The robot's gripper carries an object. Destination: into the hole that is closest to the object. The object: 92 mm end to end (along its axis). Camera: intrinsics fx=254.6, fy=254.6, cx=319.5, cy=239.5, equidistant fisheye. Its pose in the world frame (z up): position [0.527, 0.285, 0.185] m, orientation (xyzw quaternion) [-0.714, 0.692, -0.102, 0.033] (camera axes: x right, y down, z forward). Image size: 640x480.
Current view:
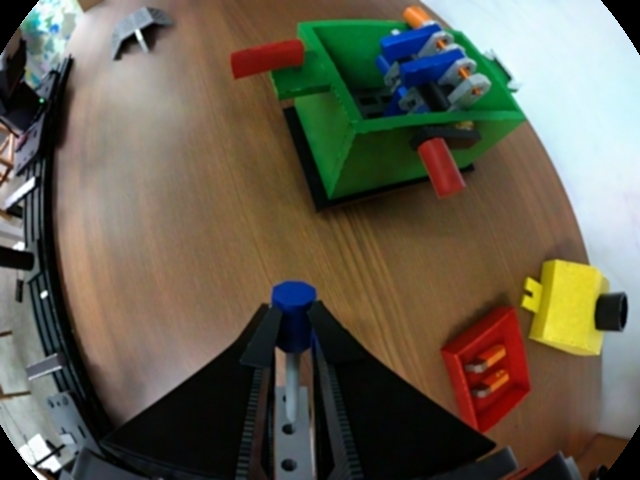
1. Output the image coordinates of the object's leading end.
[292, 420]
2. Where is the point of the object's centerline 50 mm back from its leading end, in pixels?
[292, 368]
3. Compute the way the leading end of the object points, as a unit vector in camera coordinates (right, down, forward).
[-0.07, 0.94, 0.35]
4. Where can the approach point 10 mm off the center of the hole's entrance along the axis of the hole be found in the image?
[288, 420]
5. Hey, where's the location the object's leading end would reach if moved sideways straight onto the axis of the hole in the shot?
[288, 416]
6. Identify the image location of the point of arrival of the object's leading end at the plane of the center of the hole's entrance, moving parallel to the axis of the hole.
[292, 433]
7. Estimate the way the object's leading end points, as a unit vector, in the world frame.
[-0.85, 0.00, -0.52]
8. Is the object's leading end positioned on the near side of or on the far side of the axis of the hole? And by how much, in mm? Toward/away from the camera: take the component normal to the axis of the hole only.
Near side, 3.5 mm
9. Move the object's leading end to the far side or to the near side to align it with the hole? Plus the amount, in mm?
Far side, 3.5 mm
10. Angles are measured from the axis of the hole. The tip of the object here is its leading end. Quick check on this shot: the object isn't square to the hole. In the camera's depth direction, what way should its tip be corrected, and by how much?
Toward the camera, 6°
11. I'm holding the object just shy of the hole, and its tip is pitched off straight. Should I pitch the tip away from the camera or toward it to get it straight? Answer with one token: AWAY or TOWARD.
TOWARD
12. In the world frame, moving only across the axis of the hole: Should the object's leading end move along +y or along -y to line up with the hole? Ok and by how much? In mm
+y, 2.4 mm
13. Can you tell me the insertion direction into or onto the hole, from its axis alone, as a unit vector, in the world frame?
[-0.90, 0.00, -0.43]
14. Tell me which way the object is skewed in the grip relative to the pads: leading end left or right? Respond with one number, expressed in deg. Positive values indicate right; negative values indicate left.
0
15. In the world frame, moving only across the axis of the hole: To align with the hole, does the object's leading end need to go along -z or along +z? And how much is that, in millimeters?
-z, 3.2 mm
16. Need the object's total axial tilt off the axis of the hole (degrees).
6°
